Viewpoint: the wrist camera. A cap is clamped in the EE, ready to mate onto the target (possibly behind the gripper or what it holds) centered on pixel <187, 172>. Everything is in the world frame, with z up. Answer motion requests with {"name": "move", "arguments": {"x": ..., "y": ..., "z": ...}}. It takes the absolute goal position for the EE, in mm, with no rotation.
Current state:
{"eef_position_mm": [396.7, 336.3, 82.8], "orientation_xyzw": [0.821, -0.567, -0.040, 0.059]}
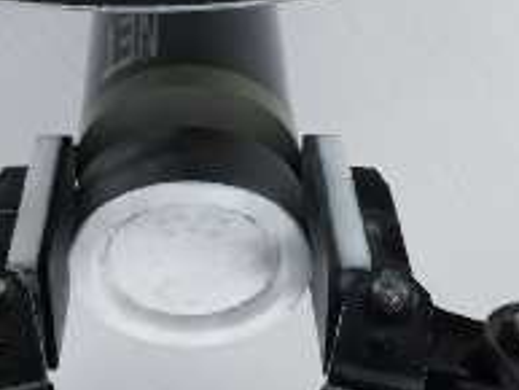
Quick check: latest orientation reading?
[0.821, -0.567, -0.040, 0.059]
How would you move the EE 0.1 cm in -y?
{"name": "move", "arguments": {"x": 396.7, "y": 335.3, "z": 82.8}}
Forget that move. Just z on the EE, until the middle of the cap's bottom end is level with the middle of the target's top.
{"name": "move", "arguments": {"x": 396.7, "y": 336.3, "z": 76.9}}
